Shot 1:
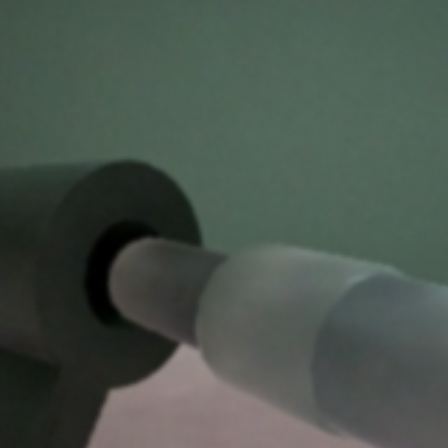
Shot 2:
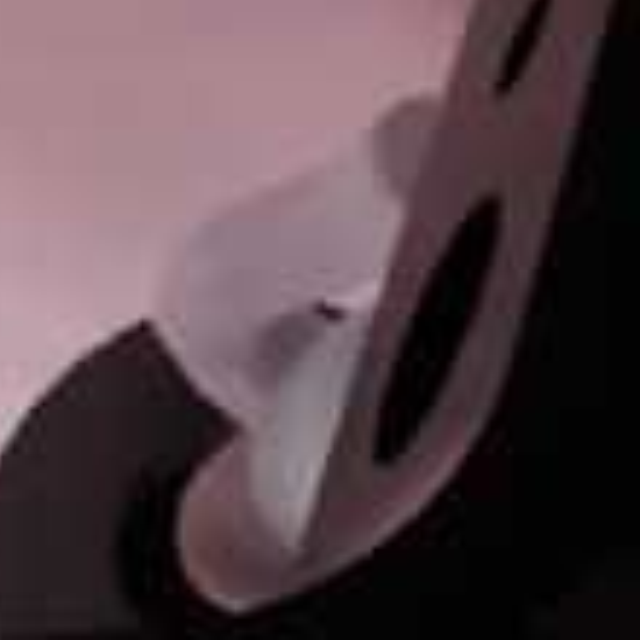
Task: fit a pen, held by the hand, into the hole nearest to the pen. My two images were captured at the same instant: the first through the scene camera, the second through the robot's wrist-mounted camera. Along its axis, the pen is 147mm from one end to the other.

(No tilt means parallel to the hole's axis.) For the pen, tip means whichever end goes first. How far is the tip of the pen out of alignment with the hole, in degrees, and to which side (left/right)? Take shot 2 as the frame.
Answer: 12 degrees, left
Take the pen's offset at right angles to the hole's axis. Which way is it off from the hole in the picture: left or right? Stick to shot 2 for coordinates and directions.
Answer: Right
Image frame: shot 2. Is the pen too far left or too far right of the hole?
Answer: right
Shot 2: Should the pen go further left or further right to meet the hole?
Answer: left
